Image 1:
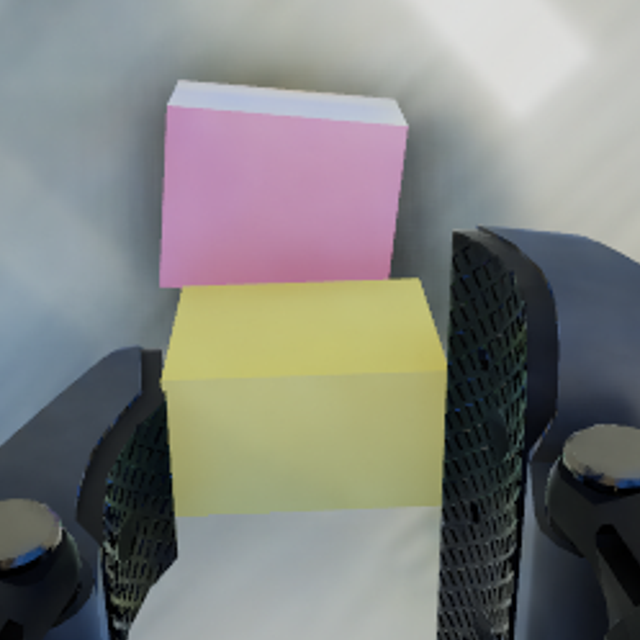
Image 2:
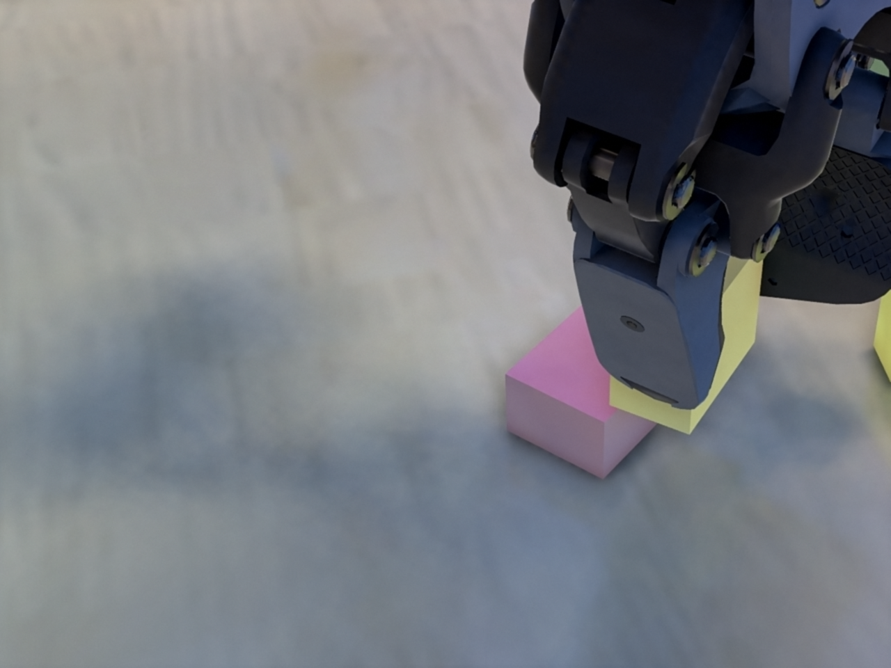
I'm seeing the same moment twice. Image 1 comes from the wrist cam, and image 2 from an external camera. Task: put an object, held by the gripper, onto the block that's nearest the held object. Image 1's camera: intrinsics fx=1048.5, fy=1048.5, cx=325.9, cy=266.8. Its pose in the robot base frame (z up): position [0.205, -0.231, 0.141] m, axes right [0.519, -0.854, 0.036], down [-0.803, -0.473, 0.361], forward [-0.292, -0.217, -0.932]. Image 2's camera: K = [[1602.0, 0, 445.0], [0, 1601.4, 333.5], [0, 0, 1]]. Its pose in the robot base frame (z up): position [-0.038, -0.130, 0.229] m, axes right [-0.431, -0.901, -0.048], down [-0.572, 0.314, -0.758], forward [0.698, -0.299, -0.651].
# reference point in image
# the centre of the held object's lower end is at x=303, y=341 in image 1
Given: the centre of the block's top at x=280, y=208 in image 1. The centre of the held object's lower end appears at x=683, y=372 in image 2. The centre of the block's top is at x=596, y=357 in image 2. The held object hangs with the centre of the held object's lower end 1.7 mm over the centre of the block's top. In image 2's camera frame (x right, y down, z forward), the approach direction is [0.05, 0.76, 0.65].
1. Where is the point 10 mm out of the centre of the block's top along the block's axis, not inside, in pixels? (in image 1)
x=280, y=234

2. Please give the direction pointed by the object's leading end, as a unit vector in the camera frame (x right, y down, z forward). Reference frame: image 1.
[-0.03, -0.36, 0.93]

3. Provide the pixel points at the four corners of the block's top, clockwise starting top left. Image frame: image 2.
x=504, y=373, x=589, y=296, x=687, y=340, x=604, y=423

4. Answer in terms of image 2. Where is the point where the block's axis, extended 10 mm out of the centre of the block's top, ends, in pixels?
x=597, y=318

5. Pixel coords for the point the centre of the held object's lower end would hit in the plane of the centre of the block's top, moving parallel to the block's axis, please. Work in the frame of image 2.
x=682, y=379

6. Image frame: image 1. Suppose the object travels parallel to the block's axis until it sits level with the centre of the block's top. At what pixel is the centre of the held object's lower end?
x=303, y=336

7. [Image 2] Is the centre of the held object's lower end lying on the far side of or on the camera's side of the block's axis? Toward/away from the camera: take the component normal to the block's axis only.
Camera's side

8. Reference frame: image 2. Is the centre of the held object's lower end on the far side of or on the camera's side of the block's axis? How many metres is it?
Camera's side, 0.0055 m

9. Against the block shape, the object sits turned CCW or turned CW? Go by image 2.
CCW

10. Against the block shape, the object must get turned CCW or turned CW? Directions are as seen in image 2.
CW

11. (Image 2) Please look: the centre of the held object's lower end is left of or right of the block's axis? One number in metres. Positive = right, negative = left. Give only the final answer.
0.0171

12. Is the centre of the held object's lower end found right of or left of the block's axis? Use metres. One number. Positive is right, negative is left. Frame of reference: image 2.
0.0171

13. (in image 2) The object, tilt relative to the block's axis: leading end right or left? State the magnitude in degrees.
0.0°

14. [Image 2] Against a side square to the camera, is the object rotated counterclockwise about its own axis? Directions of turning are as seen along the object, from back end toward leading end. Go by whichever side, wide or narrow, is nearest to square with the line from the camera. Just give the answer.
No
